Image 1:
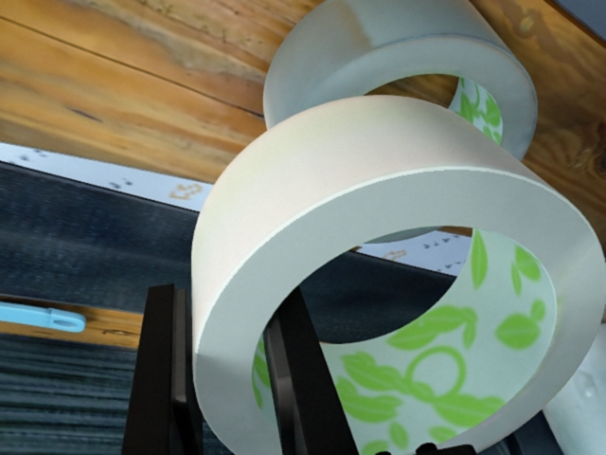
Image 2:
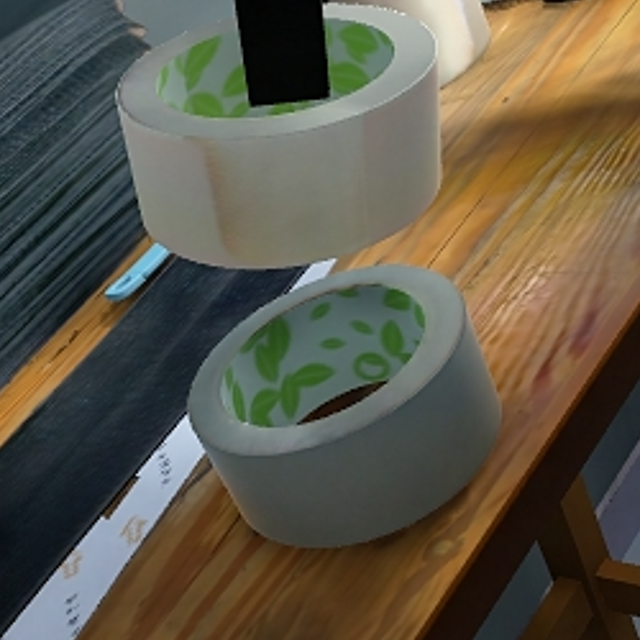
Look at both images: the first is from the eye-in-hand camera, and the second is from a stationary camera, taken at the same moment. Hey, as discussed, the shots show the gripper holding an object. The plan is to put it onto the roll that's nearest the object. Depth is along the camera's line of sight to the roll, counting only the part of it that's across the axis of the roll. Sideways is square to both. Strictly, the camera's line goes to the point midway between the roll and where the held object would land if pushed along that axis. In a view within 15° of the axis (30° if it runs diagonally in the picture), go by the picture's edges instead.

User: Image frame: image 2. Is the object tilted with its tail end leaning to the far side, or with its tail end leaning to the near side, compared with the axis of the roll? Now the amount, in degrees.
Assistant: 5° to the near side
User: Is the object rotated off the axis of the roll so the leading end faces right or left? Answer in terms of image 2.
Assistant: left
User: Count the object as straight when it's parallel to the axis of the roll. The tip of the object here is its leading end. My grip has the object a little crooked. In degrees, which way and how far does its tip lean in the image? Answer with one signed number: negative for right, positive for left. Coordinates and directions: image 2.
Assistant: 16°
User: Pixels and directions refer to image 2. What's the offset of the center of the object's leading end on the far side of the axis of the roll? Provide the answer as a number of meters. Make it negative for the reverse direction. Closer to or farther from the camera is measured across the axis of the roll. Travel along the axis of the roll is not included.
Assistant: 0.0296
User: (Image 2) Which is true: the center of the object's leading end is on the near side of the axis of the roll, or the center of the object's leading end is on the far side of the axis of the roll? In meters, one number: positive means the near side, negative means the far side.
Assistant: -0.0296
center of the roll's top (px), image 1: (407,159)
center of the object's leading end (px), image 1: (358,255)
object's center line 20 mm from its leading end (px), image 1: (376,294)
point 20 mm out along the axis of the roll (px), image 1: (423,194)
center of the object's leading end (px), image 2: (288,189)
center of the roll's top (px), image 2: (319,353)
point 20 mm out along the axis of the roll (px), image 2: (297,309)
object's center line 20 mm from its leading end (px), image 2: (282,137)
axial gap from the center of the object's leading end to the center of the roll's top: 0.0486 m
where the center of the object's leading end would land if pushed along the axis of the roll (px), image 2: (338,298)
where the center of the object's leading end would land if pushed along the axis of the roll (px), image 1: (328,156)
